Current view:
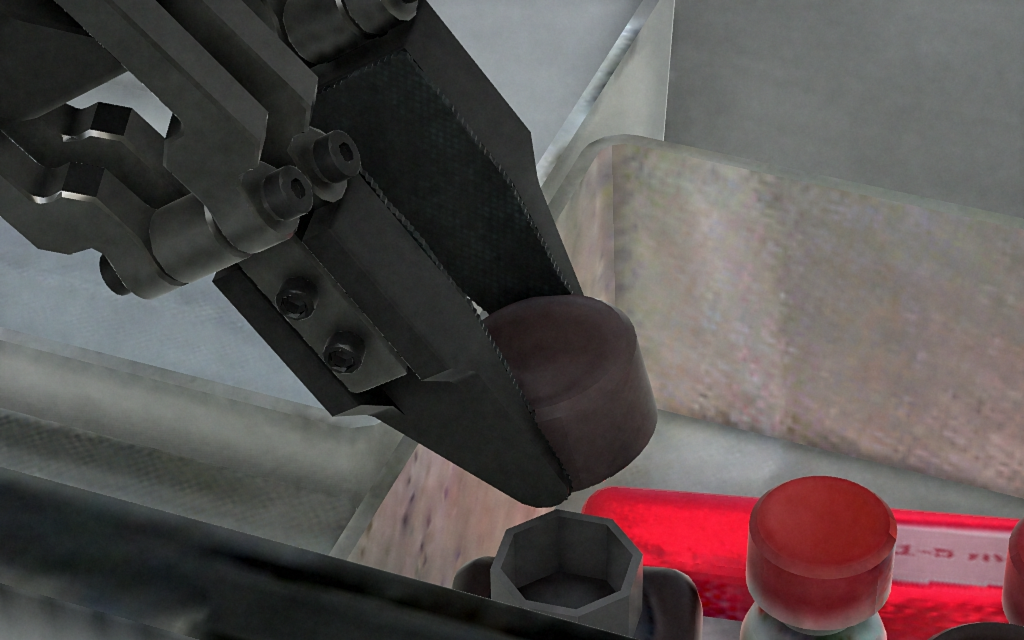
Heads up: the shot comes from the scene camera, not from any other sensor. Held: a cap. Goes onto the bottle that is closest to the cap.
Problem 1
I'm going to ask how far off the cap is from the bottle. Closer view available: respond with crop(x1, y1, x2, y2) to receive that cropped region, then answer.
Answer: crop(300, 160, 780, 640)
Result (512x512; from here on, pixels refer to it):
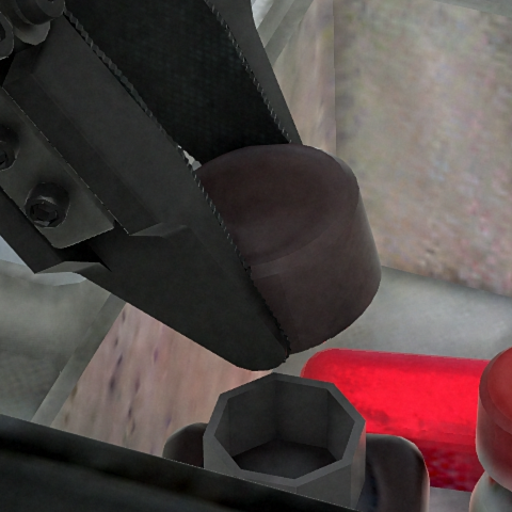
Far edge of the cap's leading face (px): (281, 226)
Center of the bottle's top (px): (284, 428)

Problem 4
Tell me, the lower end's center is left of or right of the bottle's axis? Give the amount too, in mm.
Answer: Left, 0.3 mm
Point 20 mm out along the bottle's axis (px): (284, 321)

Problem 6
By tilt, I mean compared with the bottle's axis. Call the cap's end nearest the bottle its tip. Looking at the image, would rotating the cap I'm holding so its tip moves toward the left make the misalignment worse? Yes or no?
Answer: No

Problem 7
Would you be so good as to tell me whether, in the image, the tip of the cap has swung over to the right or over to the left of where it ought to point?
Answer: It has swung 13° over to the right.
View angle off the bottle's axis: 45 deg
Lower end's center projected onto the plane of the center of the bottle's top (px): (282, 427)
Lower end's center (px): (281, 291)
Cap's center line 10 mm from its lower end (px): (263, 235)

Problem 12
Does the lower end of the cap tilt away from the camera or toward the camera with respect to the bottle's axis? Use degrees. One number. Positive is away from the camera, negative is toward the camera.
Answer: -2

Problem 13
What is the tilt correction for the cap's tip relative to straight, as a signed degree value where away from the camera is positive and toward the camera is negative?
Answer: +2°
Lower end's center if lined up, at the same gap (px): (283, 292)
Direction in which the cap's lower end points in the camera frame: [0.25, 0.76, 0.60]
